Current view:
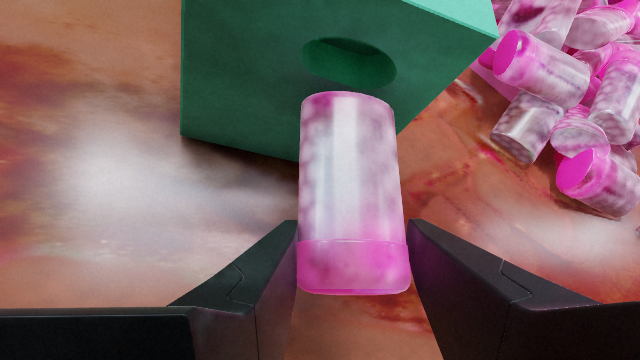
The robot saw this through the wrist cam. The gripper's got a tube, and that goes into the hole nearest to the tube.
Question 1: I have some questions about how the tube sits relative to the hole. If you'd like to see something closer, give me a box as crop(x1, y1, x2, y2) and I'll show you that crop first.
crop(170, 0, 530, 360)
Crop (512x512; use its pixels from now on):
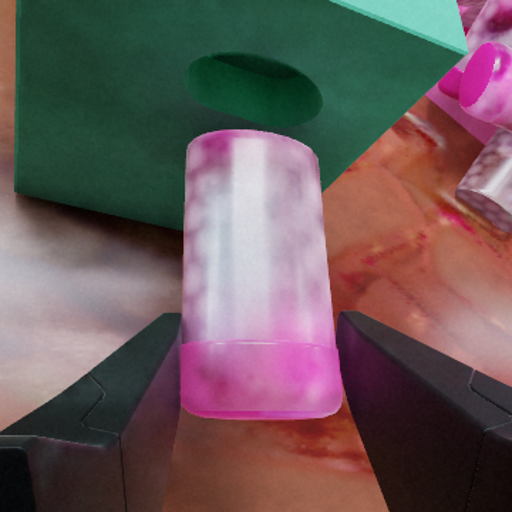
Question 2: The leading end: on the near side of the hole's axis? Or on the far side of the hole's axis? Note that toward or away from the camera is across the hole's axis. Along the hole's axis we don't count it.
far side
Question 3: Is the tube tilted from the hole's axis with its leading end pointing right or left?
left
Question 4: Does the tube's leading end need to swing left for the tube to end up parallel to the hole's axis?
no
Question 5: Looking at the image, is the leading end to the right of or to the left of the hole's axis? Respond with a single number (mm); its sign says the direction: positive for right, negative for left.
0.4
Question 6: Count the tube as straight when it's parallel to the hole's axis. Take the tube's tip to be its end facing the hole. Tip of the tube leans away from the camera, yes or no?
No
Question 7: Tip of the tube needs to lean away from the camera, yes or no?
Yes
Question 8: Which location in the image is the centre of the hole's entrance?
(256, 90)
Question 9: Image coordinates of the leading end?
(255, 152)
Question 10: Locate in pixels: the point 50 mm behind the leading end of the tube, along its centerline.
(263, 348)
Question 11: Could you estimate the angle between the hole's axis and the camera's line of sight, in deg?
44.9°
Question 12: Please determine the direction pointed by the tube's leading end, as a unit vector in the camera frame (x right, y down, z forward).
[0.00, -0.94, 0.34]
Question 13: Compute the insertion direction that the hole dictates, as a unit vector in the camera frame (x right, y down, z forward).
[0.06, -0.89, 0.45]
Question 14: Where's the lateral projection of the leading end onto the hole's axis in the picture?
(255, 127)
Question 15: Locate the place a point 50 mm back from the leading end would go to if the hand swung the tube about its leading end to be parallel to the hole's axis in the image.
(251, 342)
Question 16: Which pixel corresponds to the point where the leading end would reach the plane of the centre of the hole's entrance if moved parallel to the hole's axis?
(256, 116)
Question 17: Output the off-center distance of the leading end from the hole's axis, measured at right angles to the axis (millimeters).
9.2 mm
